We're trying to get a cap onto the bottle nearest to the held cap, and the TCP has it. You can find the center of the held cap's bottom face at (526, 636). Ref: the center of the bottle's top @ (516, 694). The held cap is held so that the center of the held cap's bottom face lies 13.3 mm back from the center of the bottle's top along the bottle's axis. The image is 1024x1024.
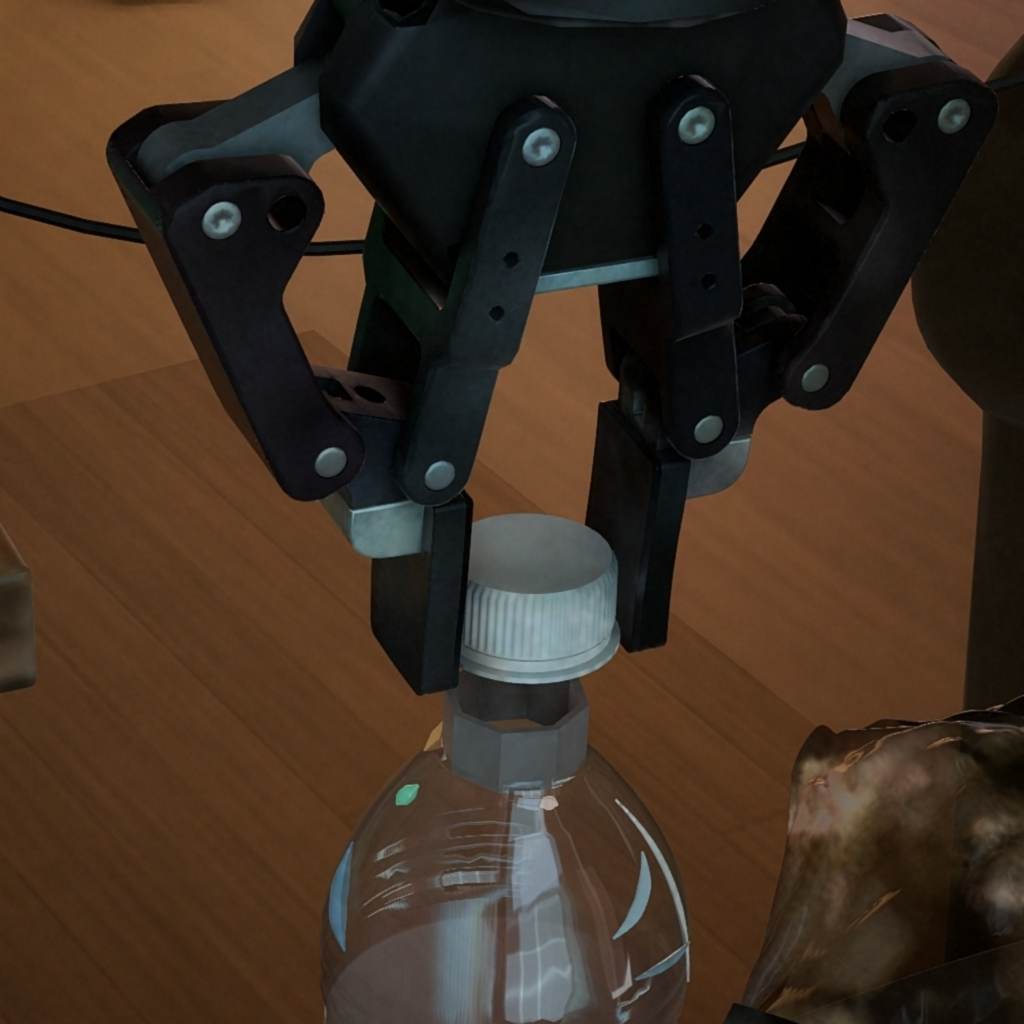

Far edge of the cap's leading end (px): (528, 589)
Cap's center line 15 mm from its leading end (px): (529, 556)
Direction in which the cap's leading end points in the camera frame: [-0.03, 0.88, 0.48]
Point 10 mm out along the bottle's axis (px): (519, 643)
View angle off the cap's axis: 59°
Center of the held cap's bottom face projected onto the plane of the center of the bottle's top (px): (522, 704)
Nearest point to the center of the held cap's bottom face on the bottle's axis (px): (519, 626)
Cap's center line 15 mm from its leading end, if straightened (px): (530, 557)

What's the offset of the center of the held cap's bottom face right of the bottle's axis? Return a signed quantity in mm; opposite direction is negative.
+1.1

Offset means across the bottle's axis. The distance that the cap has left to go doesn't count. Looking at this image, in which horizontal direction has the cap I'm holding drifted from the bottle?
To the right.

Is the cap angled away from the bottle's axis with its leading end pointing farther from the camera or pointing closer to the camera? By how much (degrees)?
Closer, 1°

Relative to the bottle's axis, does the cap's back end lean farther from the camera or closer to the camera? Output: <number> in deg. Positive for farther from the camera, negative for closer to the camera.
+1

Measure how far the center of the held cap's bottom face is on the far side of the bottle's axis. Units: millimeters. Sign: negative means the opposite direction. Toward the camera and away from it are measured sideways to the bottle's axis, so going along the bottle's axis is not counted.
-3.0

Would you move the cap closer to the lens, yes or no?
No

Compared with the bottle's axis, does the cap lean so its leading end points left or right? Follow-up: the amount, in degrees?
Right, 1°
